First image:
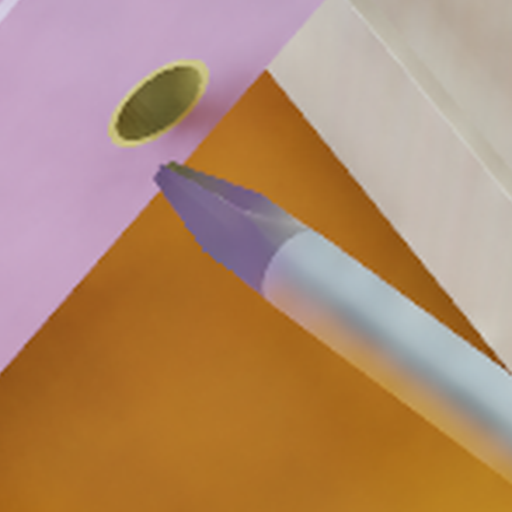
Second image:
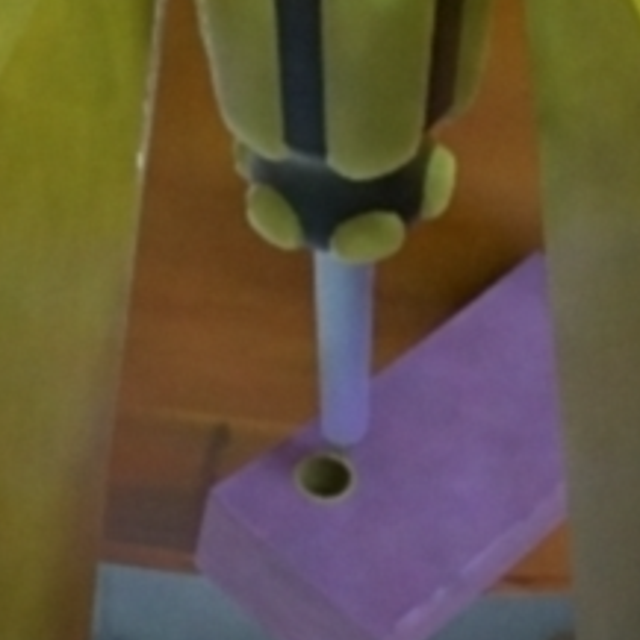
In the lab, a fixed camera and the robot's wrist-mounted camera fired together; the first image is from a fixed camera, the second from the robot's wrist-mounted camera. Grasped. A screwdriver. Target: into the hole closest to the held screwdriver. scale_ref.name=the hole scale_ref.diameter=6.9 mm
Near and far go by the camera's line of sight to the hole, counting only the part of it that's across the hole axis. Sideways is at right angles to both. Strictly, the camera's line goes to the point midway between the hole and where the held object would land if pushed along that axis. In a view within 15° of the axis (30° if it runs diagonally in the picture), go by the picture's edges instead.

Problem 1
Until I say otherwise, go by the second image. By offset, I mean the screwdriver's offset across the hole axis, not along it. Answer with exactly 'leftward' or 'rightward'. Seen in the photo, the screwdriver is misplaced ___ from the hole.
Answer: rightward
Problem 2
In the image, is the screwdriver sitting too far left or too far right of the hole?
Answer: Right
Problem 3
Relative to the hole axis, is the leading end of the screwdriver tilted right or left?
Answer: right
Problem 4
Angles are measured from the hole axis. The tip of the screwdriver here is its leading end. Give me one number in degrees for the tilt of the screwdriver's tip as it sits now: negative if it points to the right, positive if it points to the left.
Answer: -5.3°
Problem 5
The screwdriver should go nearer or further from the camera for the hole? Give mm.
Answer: Nearer, 2 mm.
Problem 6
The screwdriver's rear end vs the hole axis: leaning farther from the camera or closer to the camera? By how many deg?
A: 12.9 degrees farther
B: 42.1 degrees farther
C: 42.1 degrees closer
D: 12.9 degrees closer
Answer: D
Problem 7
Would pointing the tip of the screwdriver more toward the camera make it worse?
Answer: No
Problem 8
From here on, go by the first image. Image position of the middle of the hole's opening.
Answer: [158, 103]
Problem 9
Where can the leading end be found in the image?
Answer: [162, 170]
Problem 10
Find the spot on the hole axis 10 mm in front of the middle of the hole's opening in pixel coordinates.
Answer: [241, 205]
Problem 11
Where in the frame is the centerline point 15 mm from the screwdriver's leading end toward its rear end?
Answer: [313, 282]
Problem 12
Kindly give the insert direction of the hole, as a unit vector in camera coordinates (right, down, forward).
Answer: [-0.55, -0.69, 0.47]
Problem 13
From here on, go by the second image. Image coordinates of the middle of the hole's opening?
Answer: [325, 477]
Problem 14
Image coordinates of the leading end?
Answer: [344, 454]
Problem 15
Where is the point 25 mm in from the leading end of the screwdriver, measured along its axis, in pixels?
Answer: [344, 395]
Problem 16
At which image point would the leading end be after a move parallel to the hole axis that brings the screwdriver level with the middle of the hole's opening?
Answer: [340, 466]
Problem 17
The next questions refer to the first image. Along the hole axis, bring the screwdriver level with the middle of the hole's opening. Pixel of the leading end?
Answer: [132, 132]
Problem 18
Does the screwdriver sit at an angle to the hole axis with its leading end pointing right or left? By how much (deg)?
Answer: 12.2 degrees left
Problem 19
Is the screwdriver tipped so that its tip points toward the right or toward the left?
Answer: Its tip points toward the left.
